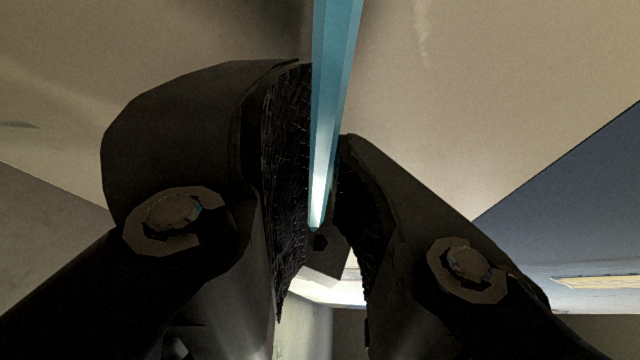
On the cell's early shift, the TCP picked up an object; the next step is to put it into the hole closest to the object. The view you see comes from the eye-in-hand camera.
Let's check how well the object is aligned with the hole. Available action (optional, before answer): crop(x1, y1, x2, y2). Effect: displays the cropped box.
crop(250, 200, 350, 300)
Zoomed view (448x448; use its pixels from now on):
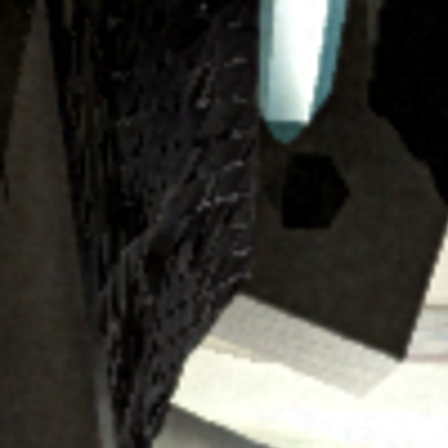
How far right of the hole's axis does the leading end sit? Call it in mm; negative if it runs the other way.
-2.7
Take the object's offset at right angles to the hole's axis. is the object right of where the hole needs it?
no
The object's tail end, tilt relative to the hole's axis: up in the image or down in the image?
Up
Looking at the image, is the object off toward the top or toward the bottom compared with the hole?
It's off toward the top of the image.
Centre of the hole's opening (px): (307, 190)
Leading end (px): (283, 140)
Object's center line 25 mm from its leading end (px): (294, 36)
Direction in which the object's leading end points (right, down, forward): [-0.06, 0.53, 0.84]
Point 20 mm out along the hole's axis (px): (316, 141)
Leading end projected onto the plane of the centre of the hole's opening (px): (282, 147)
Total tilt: 6 degrees
